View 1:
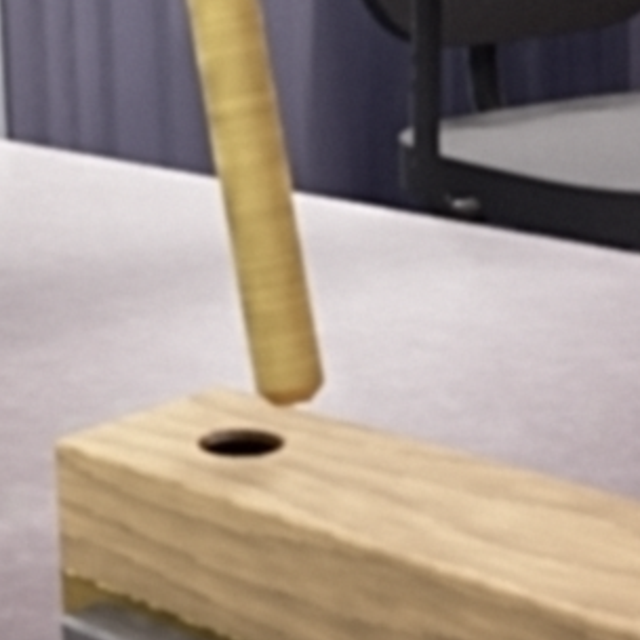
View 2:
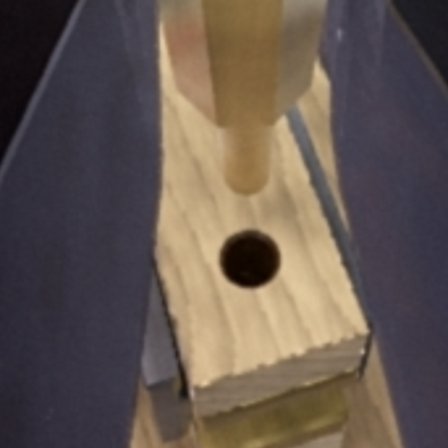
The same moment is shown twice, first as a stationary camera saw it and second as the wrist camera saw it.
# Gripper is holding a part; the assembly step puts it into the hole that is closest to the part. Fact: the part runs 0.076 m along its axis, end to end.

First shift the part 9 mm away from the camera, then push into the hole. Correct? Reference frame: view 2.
Not yet. That move goes the wrong way. Tilt the part's tail end 16° away from the camera, pivoting on its leading end. Move the part 9 mm toward the camera. Then slide it straight in.
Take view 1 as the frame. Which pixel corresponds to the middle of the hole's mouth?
[240, 442]
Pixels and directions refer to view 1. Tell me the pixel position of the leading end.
[293, 403]
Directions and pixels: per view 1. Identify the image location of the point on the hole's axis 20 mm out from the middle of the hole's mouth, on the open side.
[232, 222]
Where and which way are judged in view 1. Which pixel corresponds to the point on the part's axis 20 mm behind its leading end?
[252, 170]
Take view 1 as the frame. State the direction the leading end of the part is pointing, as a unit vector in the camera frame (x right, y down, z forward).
[0.16, 0.98, -0.13]
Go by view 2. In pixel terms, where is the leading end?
[246, 174]
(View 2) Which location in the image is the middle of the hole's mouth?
[250, 258]
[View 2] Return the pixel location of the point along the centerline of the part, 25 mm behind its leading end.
[244, 119]
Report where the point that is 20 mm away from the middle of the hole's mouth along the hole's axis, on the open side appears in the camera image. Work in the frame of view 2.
[249, 181]
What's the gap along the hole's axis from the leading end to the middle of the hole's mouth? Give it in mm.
6 mm
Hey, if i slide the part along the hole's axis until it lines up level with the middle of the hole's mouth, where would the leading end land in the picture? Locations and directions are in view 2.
[246, 195]
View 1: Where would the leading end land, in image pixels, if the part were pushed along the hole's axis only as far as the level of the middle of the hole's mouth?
[295, 470]
